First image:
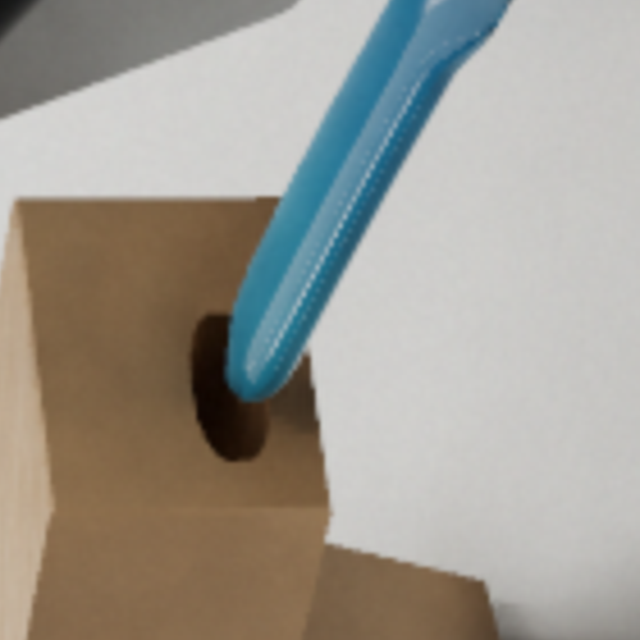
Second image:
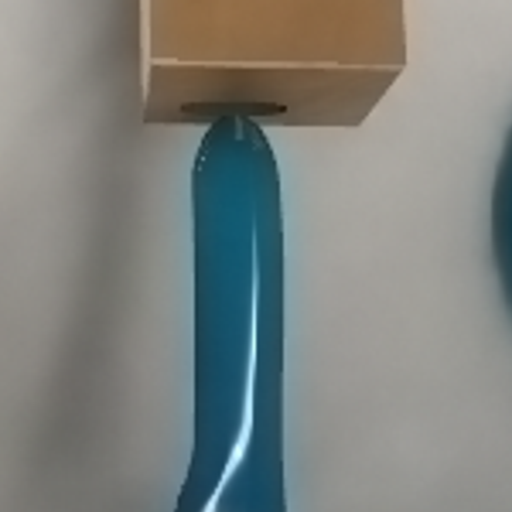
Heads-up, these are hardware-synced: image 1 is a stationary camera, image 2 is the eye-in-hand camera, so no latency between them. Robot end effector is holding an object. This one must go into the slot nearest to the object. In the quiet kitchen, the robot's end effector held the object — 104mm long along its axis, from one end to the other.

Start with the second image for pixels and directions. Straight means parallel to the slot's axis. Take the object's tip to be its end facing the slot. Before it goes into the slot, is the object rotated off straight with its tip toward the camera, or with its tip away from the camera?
It's rotated with its tip toward the camera.
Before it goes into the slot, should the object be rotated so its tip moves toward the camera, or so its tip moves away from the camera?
It should be rotated so its tip moves away from the camera.
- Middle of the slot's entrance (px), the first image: [229, 386]
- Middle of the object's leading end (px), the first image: [238, 379]
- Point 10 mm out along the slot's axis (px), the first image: [246, 308]
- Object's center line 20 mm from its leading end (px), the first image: [323, 220]
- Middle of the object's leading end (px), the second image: [234, 116]
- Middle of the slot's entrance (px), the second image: [233, 109]
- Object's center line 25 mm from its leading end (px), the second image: [236, 304]
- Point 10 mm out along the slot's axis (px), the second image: [235, 182]
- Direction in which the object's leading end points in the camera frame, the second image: [-0.01, -1.00, -0.04]
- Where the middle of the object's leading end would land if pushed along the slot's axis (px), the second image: [234, 110]
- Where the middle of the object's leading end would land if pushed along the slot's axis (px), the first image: [237, 384]
